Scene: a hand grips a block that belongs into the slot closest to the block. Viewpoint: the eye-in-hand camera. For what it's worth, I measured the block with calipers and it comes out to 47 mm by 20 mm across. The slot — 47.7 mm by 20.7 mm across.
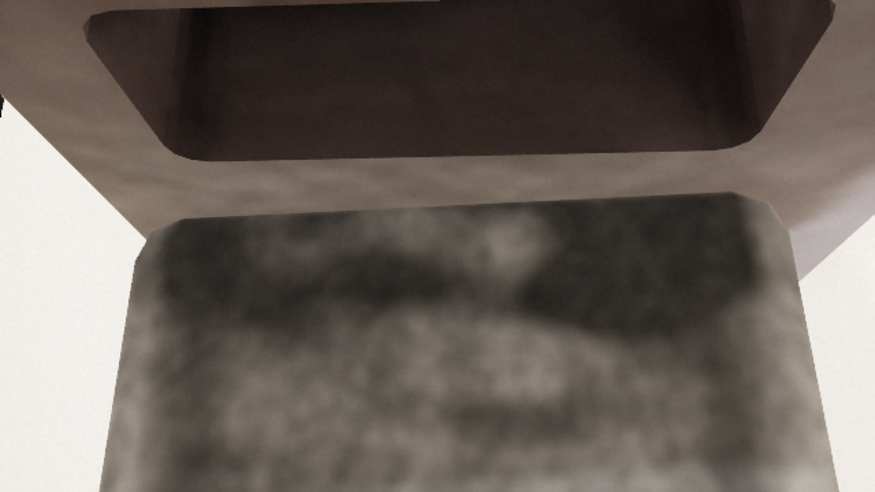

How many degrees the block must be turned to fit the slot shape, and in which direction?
3° clockwise
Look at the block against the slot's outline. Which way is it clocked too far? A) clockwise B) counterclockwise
B
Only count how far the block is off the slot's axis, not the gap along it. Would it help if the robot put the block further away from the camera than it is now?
No
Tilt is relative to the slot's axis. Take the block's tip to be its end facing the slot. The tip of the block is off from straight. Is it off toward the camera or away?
away
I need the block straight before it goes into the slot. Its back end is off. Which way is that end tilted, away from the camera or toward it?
Toward the camera.
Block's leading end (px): (459, 248)
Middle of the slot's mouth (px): (455, 90)
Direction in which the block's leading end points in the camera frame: [0.00, -0.91, 0.41]
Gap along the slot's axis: 7.8 mm
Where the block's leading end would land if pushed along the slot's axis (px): (457, 162)
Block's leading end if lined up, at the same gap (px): (456, 189)
